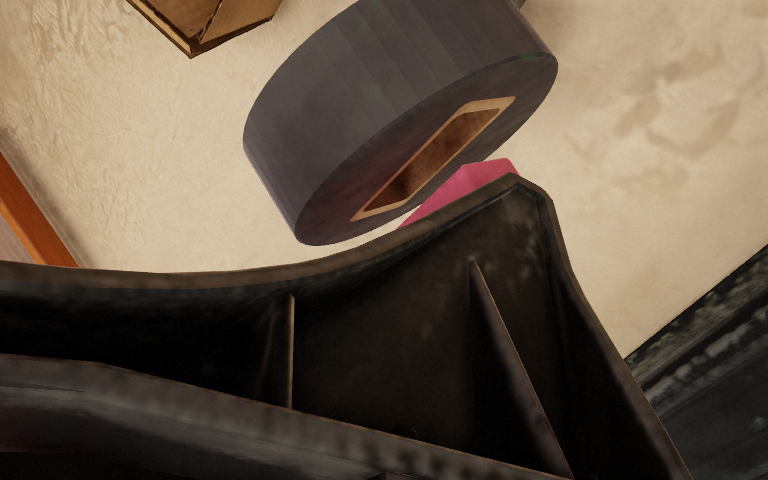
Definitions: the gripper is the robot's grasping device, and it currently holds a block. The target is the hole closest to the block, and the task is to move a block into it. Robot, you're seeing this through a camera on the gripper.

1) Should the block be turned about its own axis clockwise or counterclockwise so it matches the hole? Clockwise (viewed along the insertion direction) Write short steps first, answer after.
Across its leading end, its midline runs from [394, 243] to [486, 158]
Matched to the hole, that would run from [391, 244] to [489, 157]
So it's rolled about 3° counterclockwise
Answer: Clockwise
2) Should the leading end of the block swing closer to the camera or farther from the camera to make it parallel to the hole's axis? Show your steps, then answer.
If it were straight, the block would be seen about 79° from end-on
It's seen about 75° from end-on
Its back end leans 79 - 75 = 4° closer to the camera, so its leading end points farther from the camera
Answer: Closer
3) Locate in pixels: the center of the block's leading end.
[436, 204]
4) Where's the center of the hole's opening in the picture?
[429, 162]
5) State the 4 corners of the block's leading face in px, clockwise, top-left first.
[369, 250], [460, 162], [510, 154], [418, 236]
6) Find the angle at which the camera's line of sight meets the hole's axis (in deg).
75°
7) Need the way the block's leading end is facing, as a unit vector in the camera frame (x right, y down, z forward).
[-0.47, -0.84, 0.25]
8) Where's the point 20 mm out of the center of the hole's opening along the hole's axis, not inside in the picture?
[470, 223]
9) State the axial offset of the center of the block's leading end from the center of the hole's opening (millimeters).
10.9 mm
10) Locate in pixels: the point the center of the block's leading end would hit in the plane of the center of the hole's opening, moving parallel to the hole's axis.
[414, 171]
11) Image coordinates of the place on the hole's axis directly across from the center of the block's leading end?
[451, 195]
